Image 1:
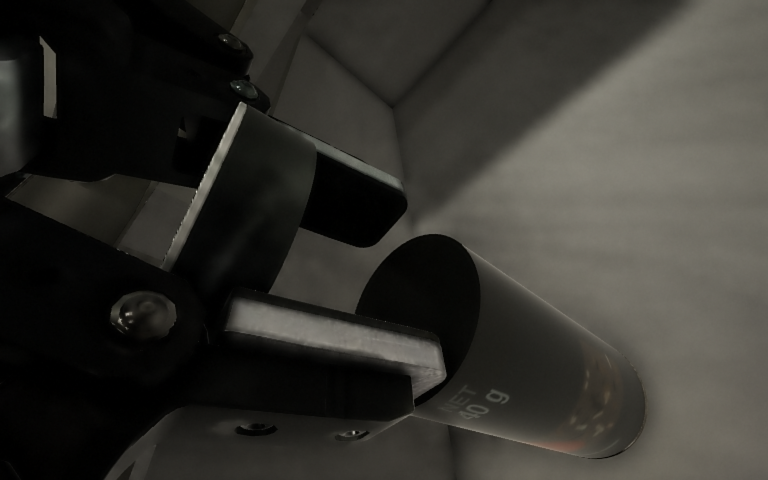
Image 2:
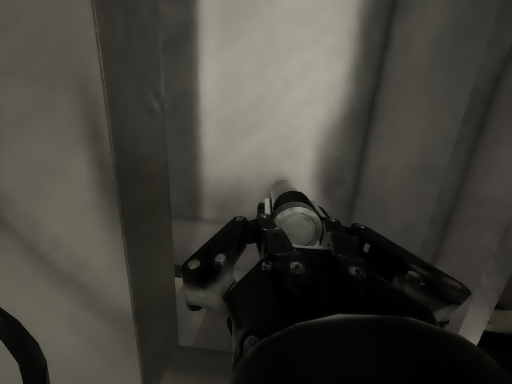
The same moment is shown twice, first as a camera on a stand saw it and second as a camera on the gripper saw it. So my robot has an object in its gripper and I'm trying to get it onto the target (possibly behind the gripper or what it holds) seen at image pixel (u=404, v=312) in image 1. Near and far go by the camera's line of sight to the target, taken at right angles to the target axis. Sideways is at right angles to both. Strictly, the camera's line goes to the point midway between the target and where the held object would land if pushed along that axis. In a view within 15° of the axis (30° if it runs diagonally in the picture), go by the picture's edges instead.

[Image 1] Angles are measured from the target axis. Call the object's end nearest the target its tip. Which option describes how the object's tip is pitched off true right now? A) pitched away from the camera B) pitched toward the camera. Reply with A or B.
B

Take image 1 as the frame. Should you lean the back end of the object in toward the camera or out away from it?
toward

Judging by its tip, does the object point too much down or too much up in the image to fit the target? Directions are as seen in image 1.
up

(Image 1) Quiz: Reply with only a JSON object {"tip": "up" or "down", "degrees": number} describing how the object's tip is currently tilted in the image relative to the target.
{"tip": "up", "degrees": 4}

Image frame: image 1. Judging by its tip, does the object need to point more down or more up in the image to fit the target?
down

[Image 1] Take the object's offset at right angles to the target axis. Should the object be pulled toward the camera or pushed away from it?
pulled

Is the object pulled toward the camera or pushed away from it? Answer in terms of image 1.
pushed

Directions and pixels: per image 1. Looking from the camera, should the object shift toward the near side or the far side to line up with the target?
Near side

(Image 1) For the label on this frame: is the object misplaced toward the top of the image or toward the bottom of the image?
Top
